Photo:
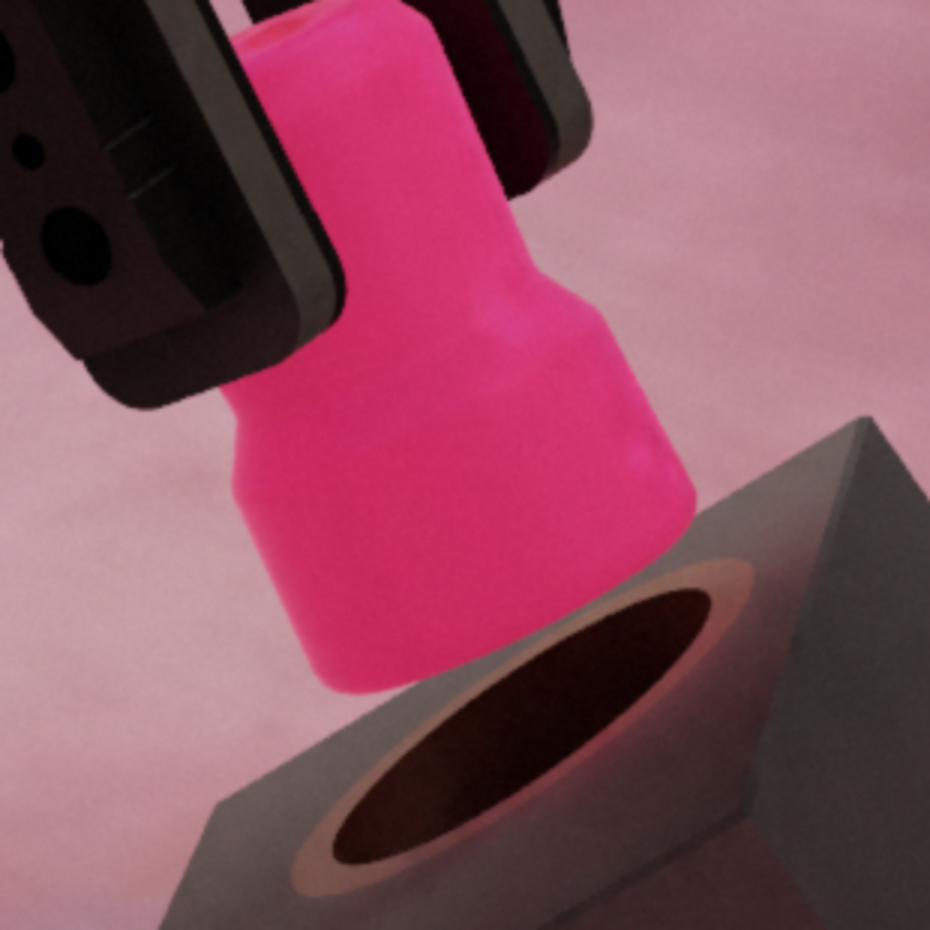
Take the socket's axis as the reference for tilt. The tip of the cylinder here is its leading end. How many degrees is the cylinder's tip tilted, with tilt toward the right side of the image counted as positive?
-9°

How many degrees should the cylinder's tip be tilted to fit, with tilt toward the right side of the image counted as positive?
9°

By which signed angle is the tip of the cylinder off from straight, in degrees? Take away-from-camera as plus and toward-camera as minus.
-3°

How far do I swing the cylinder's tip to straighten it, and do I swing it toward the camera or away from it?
3°, away from the camera

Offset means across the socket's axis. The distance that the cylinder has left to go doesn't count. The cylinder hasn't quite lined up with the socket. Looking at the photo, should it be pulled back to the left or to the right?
It should be pulled back to the left.
